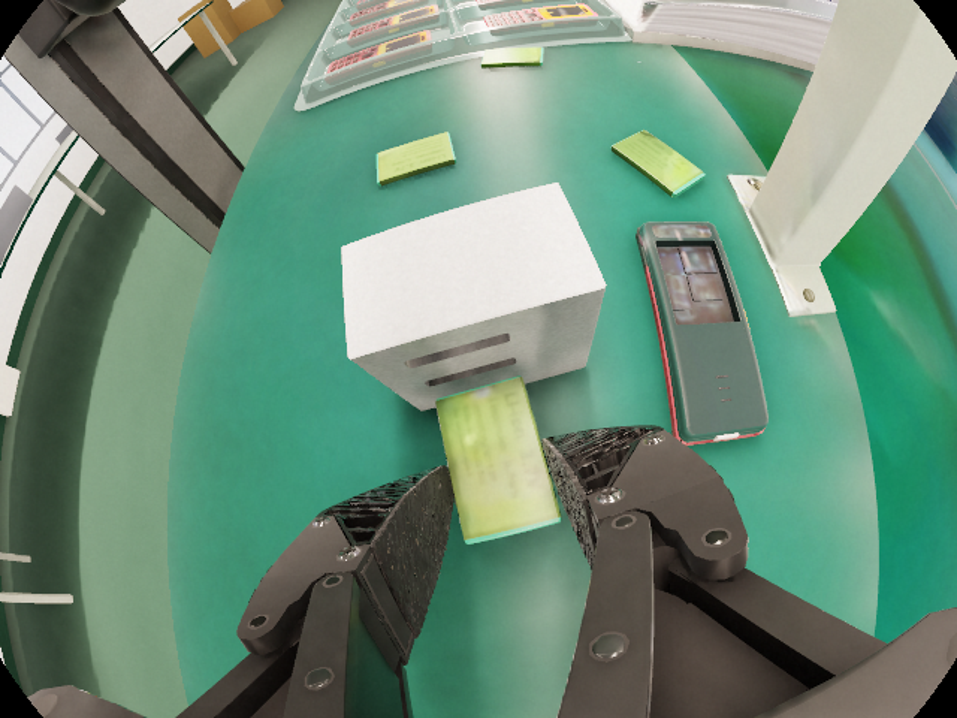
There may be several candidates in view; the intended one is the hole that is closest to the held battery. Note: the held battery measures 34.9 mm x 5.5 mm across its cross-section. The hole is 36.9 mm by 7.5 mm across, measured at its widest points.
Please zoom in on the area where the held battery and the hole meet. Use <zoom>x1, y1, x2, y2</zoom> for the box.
<zoom>360, 280, 610, 530</zoom>
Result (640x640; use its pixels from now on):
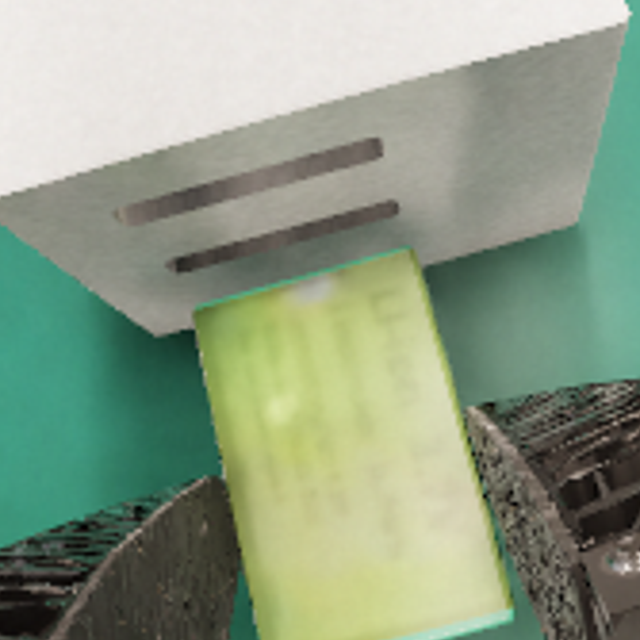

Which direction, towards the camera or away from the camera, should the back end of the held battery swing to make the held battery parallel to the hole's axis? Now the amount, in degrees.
4° away

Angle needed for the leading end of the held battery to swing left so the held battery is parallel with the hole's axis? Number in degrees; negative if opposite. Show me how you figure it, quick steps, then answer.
Leading end at (303, 279)
50 mm back along its center line: (383, 609)
If it were straight, that would be at (380, 610)
The difference has a component of 2.5 px right
At about 7.27 px/mm, that's 2.5 / 7.27 = 0.3 mm
Its back end leans asin(0.3 / 50) = 0° that way
Answer: 0
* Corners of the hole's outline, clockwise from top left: (161, 262), (397, 198), (401, 214), (175, 275)
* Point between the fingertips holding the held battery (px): (351, 473)
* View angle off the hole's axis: 70°
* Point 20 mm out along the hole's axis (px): (310, 363)
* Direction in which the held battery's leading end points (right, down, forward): [-0.22, -0.88, 0.43]
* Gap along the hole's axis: 7.3 mm
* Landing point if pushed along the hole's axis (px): (292, 235)
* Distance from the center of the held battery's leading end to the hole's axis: 1.7 mm
